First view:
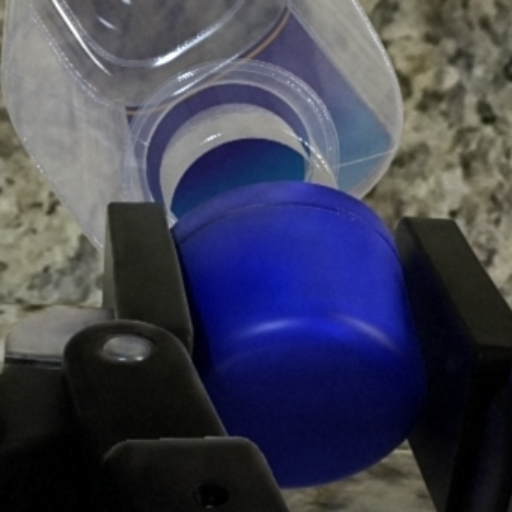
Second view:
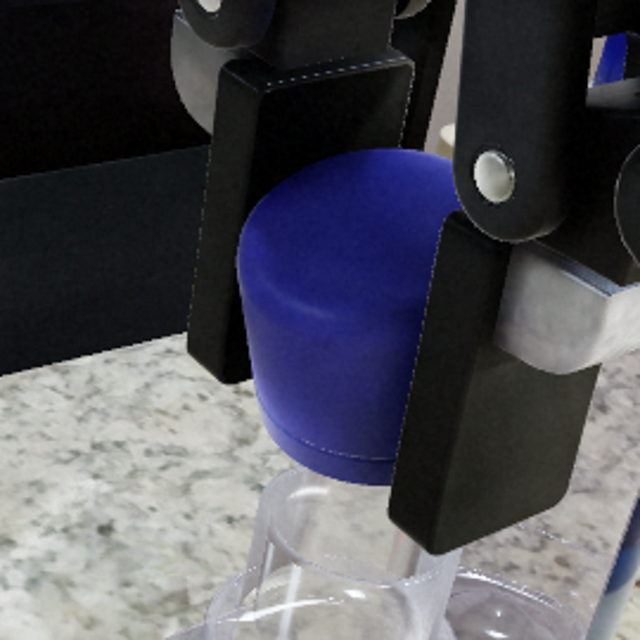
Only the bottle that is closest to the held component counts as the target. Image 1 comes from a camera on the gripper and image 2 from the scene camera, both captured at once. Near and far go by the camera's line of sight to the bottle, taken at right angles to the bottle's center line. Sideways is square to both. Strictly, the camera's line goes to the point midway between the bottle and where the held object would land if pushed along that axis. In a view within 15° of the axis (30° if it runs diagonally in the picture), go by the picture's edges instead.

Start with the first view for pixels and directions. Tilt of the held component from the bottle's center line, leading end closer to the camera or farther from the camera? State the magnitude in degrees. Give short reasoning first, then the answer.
Leading end at (271, 274)
20 mm back along its center line: (292, 395)
If it were straight, that would be at (300, 346)
The difference has a component of 47.8 px farther from the camera
At about 7.83 px/mm, that's 47.8 / 7.83 = 6.1 mm
Its rear end leans asin(6.1 / 20) = 18° that way, so its leading end points closer to the camera
Answer: Closer, 18 degrees

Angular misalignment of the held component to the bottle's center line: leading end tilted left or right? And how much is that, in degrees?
Right, 8 degrees
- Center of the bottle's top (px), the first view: (248, 212)
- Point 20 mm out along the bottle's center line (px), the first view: (271, 270)
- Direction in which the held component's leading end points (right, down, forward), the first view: [0.01, -0.67, 0.74]
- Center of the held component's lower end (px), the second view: (391, 386)
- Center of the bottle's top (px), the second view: (361, 521)
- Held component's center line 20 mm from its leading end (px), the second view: (379, 252)
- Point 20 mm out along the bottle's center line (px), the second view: (394, 383)
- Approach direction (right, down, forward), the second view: [-0.19, 0.78, 0.59]
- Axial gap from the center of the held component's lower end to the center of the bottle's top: 19.8 mm
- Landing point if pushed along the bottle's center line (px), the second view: (359, 523)
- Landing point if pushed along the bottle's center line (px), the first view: (248, 216)

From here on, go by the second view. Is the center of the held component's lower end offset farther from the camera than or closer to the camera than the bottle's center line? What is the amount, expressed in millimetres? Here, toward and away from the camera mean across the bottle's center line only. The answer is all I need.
Closer, 0.5 mm

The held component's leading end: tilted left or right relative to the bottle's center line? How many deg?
Right, 13 degrees

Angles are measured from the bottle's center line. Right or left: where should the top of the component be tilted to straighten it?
right
